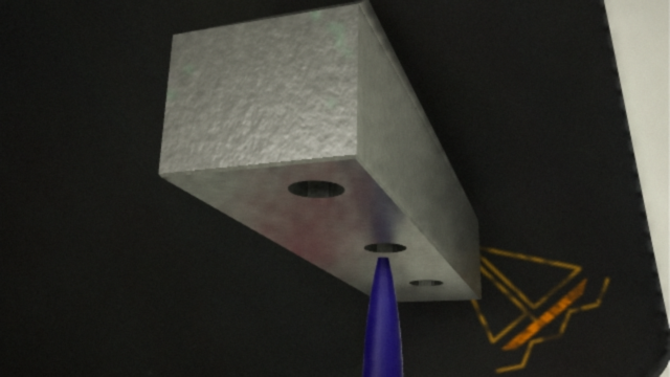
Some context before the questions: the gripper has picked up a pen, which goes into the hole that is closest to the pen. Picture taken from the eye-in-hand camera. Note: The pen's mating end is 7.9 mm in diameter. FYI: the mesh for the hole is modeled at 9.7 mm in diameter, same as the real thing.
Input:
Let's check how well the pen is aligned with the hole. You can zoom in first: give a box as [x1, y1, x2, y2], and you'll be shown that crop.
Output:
[290, 197, 470, 377]
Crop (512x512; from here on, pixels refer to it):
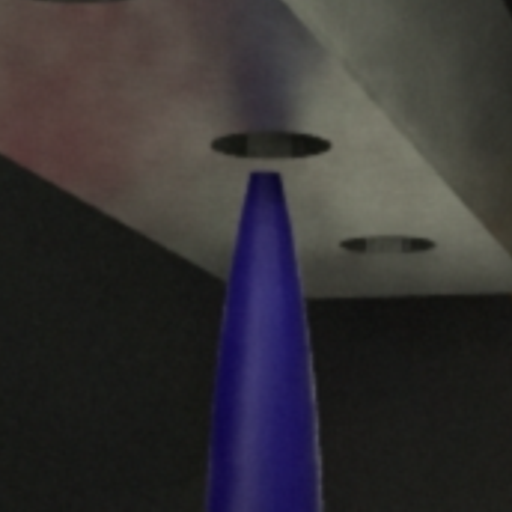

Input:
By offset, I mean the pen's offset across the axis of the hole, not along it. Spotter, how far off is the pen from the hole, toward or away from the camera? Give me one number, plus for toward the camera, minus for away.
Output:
-3.6 mm

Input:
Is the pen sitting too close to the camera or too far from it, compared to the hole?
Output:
Too far

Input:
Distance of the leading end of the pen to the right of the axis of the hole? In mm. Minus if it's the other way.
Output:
-0.5

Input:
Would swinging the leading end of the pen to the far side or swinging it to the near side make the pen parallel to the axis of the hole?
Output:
Far side

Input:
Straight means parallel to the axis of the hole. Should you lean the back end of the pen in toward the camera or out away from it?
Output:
toward
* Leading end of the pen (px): [265, 172]
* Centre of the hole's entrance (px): [271, 145]
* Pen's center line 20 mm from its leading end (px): [264, 423]
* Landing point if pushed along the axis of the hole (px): [265, 155]
